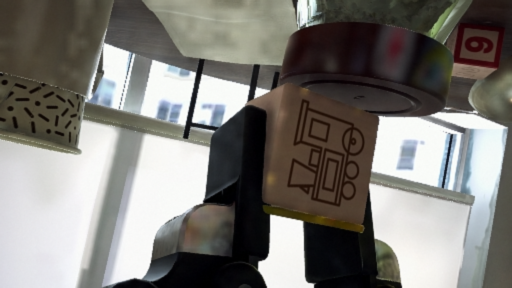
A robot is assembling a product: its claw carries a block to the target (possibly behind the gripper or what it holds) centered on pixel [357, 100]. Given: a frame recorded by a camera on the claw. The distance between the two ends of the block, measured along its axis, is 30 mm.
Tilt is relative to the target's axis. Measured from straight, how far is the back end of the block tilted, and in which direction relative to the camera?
5°, toward the camera
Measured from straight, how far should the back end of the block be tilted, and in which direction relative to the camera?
5°, away from the camera
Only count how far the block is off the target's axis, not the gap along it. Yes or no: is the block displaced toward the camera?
Yes
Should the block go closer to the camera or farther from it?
Farther
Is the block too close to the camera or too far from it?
Too close
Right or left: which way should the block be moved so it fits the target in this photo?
right
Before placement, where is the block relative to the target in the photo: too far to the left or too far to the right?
It's too far to the left.
